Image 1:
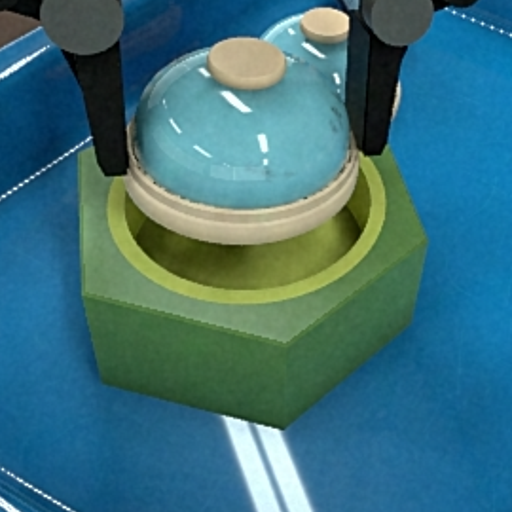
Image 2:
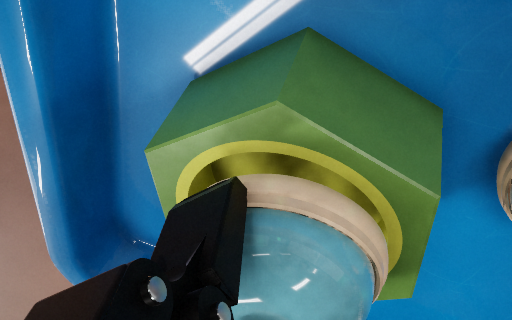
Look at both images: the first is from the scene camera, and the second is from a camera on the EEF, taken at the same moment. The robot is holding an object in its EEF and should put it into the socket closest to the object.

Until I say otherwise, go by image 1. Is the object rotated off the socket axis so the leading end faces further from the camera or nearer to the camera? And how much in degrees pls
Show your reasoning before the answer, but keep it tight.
If it were straight, the object would be seen about 46° from end-on
It's seen about 50° from end-on
Its back end leans 50 - 46 = 4° further from the camera, so its leading end points nearer to the camera
Answer: Nearer, 4°

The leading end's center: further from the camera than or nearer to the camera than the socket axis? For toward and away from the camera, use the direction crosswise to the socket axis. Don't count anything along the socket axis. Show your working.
Image 1: leading end at (243, 166), socket at (252, 195)
Image 2: leading end at (284, 242), socket at (282, 228)
Let g be the gap along the axis, d the offset away from image 1's camera, and s the offset to the right in image 1
s ≈ -2.3 mm
In image 1 it looks 8.4 mm out along the axis: 0.7 g + 0.72 d = 8.4
In image 2 it looks 4.2 mm out along the axis: 0.8 g - 0.34 d + 0.49 s = 4.2
Solving: g = 8.2 mm, d = 3.7 mm
Answer: Further

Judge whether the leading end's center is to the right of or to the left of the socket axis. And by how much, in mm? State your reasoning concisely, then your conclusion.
Leading end at (243, 166), socket at (252, 195)
Gap along the axis ≈ 8.2 mm
Pushed straight in, it lands at (244, 186)
Its miss has a component of 7.8 px to the left
Scale that way ≈ 3.42 px/mm
Offset = 7.8 / 3.42 = 2.3 mm
Answer: Left, 2.3 mm

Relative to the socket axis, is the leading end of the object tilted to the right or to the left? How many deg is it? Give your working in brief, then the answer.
Leading end at (243, 166)
30 mm back along its center line: (246, 83)
If it were straight, that would be at (242, 87)
The difference has a component of 3.7 px to the right
At about 3.78 px/mm, that's 3.7 / 3.78 = 1.0 mm
Its back end leans asin(1.0 / 30) = 2° that way, so its leading end points to the left
Answer: Left, 2°
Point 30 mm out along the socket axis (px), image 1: (251, 119)
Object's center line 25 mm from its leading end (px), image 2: (269, 310)
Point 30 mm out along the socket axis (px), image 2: (258, 303)
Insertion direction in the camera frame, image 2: [0.28, -0.67, 0.68]
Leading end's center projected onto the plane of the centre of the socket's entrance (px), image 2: (289, 223)

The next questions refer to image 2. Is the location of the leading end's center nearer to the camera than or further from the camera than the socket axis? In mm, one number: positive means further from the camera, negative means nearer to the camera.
-4.0

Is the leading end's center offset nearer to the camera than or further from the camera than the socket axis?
Nearer
